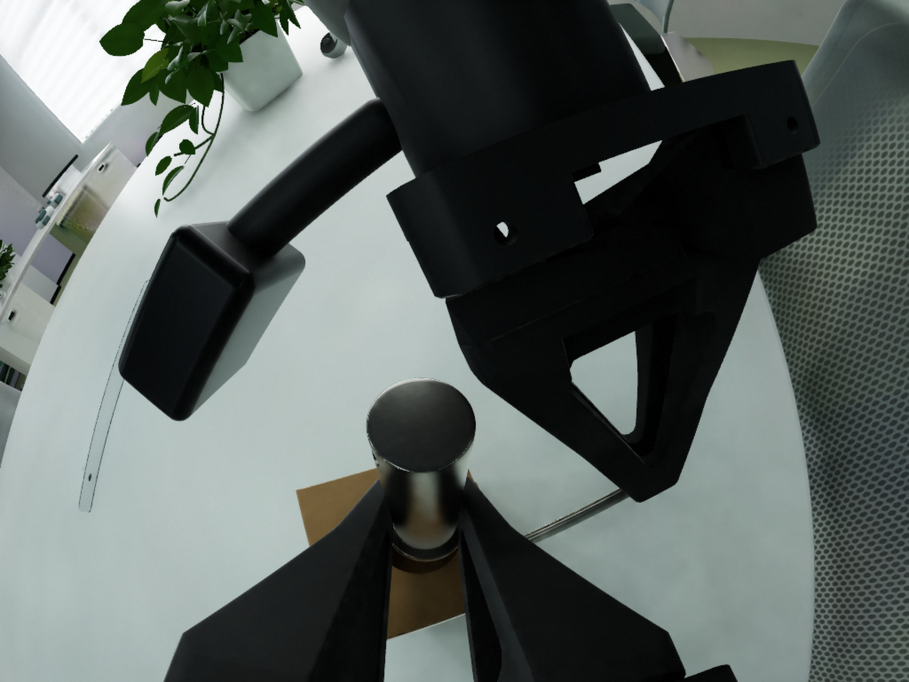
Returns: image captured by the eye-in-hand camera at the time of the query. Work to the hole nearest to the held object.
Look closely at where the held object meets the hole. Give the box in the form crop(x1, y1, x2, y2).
crop(260, 402, 540, 682)
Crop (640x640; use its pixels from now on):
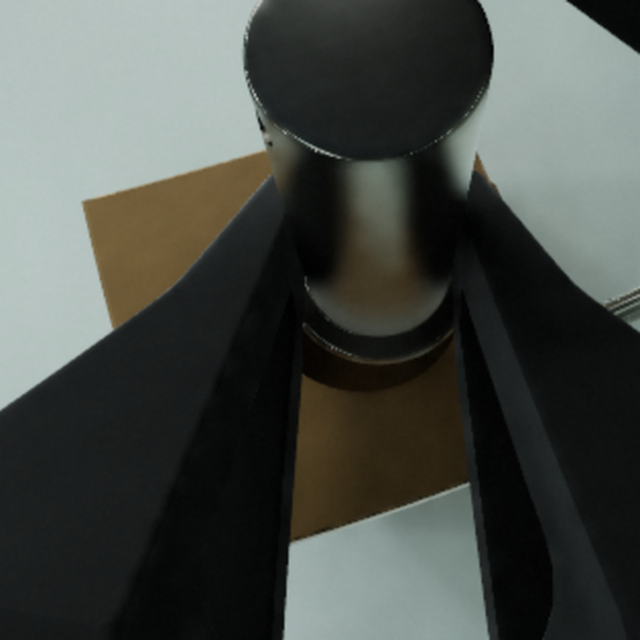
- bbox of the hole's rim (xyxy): [259, 201, 462, 391]
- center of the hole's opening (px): (361, 294)
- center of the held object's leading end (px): (378, 274)
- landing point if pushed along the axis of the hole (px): (378, 289)
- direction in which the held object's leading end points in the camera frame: [-0.05, 0.64, 0.76]
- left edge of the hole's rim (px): (259, 288)
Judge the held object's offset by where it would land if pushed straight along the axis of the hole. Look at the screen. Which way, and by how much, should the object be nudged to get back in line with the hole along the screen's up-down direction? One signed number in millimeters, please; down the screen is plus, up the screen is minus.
+0.7 mm
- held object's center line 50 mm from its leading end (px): (371, 122)
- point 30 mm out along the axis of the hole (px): (354, 230)
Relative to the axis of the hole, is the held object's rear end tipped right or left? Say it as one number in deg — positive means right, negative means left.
0
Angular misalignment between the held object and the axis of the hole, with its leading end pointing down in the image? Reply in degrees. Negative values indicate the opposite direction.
0
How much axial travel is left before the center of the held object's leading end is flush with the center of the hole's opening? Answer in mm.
Can't tell exactly from nearly end-on: probably 5 to 19 mm. A look from the side would settle it.
